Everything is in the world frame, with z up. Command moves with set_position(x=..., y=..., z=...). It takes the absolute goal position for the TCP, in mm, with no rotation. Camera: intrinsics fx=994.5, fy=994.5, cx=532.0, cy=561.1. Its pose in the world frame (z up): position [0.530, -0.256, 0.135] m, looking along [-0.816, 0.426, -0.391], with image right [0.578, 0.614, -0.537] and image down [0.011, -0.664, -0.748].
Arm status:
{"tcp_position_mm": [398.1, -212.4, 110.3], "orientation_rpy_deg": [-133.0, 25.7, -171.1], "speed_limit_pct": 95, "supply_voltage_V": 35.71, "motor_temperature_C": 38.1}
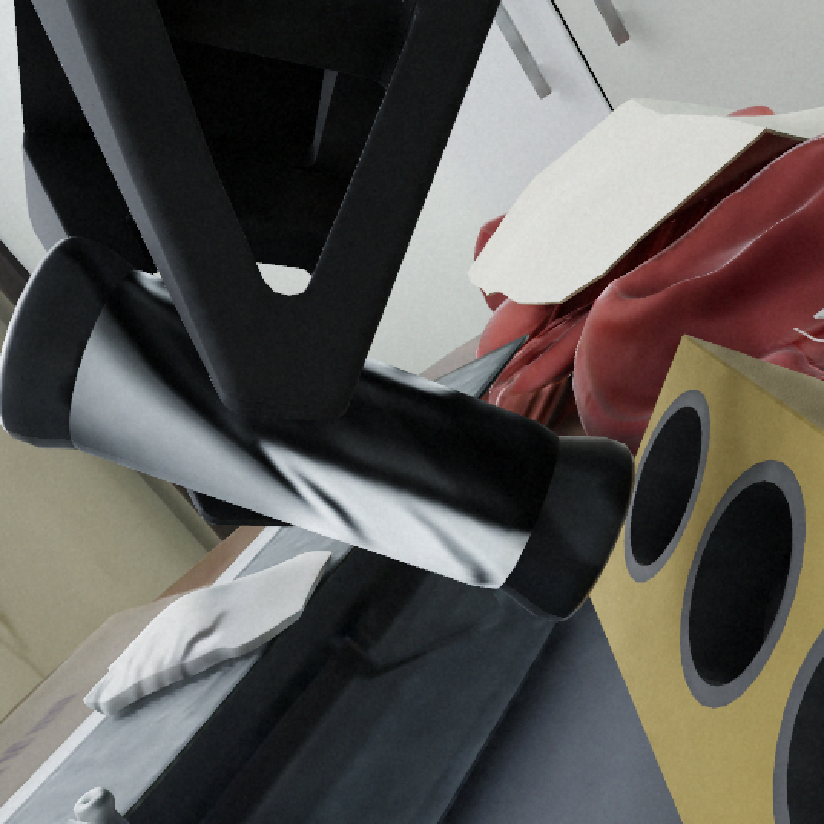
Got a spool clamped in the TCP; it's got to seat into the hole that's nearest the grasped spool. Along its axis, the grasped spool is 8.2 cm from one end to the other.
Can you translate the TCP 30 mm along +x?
set_position(x=428.1, y=-212.4, z=110.3)

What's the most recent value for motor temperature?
38.1 C
